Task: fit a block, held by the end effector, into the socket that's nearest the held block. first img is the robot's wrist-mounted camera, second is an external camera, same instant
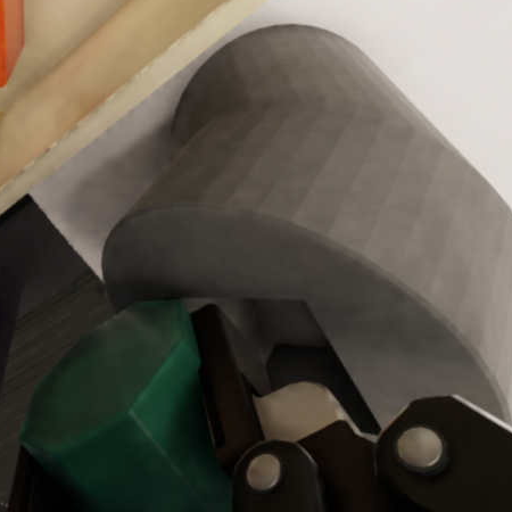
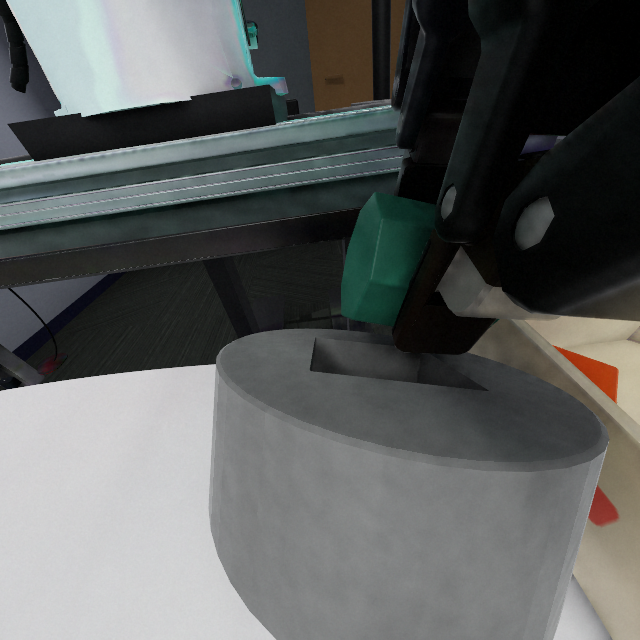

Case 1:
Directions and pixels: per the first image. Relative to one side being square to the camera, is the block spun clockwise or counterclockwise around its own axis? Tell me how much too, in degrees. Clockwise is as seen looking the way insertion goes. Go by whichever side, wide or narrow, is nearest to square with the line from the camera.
34° clockwise

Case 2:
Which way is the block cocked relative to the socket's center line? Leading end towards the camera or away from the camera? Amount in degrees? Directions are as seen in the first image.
0°

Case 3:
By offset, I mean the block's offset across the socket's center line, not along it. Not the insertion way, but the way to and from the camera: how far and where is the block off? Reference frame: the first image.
0.7 mm too close to the camera

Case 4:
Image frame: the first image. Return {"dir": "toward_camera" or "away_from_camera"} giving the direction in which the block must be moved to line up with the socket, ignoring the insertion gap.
{"dir": "away_from_camera"}

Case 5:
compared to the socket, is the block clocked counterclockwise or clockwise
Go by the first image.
counterclockwise

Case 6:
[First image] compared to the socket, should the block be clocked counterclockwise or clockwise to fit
clockwise

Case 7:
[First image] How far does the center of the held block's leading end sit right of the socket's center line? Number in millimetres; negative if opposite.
-10.9

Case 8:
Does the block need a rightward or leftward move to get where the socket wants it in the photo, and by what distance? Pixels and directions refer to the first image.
Rightward, 10.9 mm

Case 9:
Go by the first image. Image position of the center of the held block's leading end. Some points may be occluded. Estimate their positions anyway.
(207,367)

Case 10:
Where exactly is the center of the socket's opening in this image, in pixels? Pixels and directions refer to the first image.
(267,363)

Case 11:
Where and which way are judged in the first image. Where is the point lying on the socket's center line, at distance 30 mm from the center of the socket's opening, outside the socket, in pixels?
(205,488)

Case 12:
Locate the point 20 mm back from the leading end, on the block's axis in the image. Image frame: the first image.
(153,443)

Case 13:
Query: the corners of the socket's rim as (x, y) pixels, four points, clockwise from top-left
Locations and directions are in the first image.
(160,296), (303,299), (388,438), (242,408)

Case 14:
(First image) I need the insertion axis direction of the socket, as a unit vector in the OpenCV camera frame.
[0.53, -0.61, 0.59]

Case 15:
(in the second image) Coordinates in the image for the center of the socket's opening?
(380,357)

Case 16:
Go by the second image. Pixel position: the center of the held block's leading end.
(403,327)

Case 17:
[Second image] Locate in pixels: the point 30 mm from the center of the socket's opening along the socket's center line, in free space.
(394,257)

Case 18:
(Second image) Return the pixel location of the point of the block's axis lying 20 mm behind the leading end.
(415,267)

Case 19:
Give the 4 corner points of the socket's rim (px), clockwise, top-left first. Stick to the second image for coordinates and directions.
(315,337), (423,349), (489,391), (307,371)

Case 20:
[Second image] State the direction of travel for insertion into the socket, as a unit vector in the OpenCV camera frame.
[-0.10, 0.99, 0.13]

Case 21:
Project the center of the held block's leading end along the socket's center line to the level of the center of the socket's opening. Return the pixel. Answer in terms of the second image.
(399,354)

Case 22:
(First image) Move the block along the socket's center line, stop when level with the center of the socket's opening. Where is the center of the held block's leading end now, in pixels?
(225,335)

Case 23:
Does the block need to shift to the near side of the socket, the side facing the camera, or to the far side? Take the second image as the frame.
near
